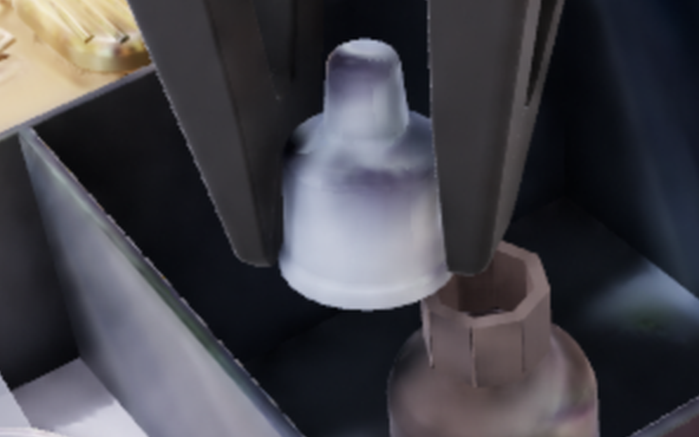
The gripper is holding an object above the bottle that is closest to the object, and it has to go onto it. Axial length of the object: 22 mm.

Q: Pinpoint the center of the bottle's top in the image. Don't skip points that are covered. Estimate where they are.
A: (483, 282)
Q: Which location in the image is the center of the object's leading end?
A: (366, 262)
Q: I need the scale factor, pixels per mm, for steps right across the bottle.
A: 10.4
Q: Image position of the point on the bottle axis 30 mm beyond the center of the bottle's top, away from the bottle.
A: (470, 28)
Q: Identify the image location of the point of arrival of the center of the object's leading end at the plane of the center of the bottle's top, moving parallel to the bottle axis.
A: (372, 311)
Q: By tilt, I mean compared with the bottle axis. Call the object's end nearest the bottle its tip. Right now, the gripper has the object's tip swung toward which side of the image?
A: Left
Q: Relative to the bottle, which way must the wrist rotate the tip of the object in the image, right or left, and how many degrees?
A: Right, 4 degrees
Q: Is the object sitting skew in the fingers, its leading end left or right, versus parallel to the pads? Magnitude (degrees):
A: Left, 2°
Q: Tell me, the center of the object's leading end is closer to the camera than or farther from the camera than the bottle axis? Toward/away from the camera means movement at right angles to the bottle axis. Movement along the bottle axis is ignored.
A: Closer
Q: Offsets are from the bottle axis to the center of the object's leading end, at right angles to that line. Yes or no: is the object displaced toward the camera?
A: Yes
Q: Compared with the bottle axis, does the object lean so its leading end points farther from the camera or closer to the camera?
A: Closer
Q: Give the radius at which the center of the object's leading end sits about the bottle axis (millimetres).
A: 11 mm
